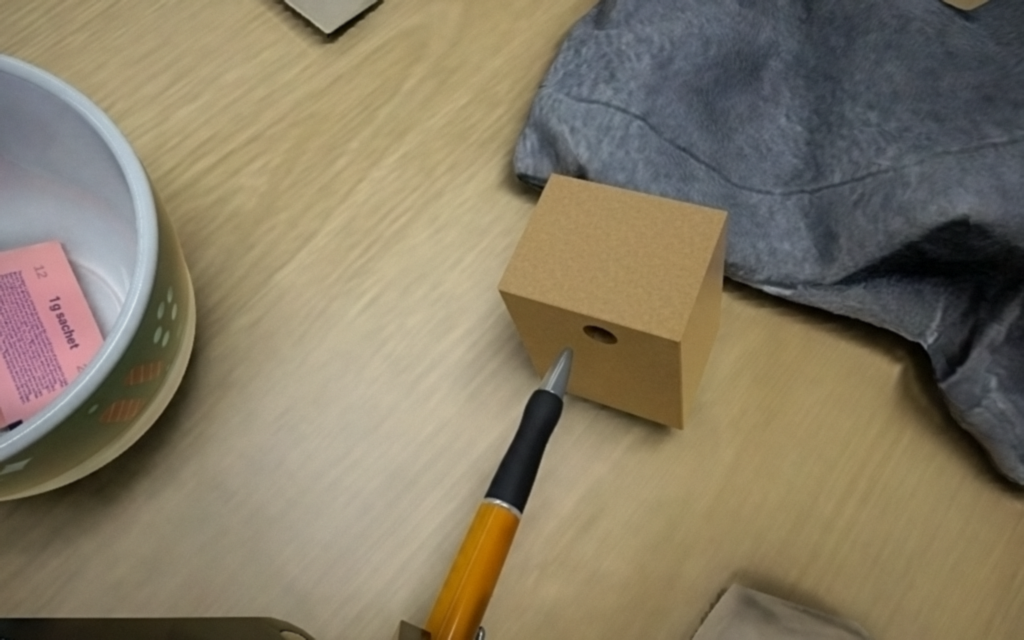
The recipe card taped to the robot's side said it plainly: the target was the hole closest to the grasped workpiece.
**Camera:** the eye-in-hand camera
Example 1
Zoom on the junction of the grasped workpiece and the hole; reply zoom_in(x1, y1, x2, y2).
zoom_in(490, 270, 700, 480)
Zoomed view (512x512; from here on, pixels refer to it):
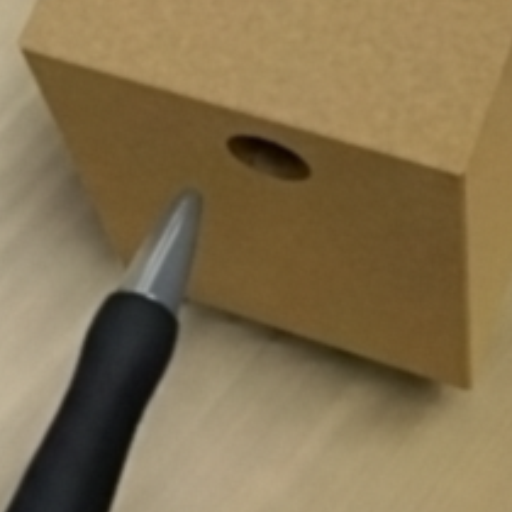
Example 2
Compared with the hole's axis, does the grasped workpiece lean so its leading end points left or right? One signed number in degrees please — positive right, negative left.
0
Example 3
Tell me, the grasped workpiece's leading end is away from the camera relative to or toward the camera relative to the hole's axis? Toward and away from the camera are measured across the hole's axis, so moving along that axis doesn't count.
Toward
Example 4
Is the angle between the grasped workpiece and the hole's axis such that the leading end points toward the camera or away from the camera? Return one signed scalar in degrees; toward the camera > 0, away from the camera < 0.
-11
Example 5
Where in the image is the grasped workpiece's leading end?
[193, 193]
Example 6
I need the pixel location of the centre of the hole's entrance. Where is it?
[268, 158]
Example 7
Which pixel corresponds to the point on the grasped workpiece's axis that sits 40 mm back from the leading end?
[71, 481]
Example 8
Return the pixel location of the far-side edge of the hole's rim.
[261, 173]
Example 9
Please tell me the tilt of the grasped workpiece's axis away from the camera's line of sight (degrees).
59 degrees
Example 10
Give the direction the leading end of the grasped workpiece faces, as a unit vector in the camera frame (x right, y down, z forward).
[0.37, -0.77, 0.52]
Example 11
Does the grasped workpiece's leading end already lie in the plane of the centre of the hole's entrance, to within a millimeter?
No
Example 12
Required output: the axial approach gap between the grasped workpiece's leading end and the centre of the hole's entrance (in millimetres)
8.7 mm
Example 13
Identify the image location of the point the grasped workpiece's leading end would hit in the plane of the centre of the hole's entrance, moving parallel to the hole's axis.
[219, 131]
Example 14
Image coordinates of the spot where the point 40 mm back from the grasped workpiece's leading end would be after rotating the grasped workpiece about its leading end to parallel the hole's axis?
[62, 499]
